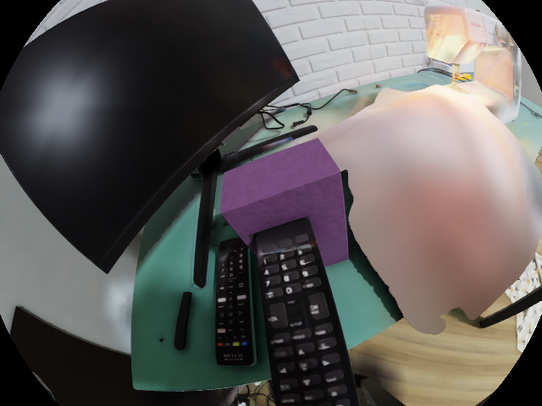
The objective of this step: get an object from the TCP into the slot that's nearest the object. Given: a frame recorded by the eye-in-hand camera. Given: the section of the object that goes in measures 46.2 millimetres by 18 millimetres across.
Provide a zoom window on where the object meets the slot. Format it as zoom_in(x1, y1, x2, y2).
zoom_in(180, 146, 440, 406)
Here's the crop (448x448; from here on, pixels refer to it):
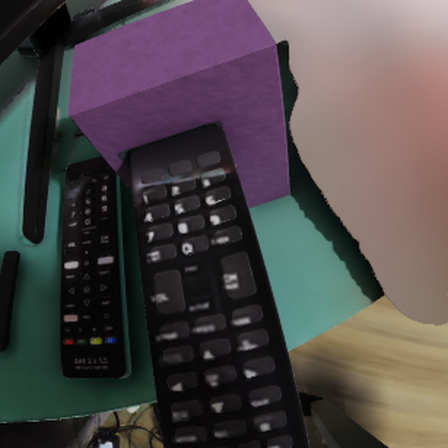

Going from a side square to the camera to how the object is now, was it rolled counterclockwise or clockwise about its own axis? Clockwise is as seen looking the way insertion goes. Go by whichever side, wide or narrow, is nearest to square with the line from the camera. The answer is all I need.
Counterclockwise

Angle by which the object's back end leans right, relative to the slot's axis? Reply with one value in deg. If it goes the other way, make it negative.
0

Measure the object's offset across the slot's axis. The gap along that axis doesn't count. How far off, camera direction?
2.4 mm too close to the camera.

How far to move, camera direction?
2.4 mm away from the camera.

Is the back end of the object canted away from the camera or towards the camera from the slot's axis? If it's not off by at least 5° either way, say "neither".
neither

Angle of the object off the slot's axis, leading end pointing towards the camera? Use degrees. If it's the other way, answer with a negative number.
0

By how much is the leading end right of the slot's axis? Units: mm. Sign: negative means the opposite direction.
2.7

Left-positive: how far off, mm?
-2.7 mm
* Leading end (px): (178, 144)
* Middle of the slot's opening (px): (173, 148)
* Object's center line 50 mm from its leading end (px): (197, 241)

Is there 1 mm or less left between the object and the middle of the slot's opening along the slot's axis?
Yes
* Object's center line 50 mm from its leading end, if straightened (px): (197, 240)
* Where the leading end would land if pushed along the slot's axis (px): (178, 144)
